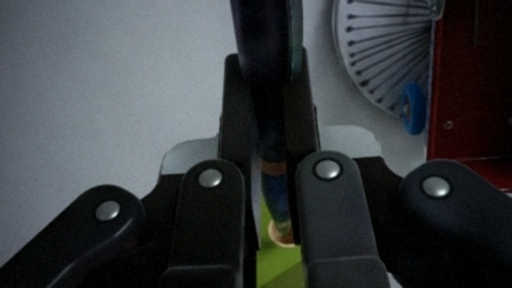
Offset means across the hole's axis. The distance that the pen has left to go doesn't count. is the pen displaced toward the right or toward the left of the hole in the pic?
toward the left
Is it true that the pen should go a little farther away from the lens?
Yes
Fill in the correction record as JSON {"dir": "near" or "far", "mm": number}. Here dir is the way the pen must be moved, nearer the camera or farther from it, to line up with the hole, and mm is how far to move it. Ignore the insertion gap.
{"dir": "far", "mm": 6}
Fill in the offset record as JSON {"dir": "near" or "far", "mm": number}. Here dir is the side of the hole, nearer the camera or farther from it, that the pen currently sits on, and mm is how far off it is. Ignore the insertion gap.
{"dir": "near", "mm": 6}
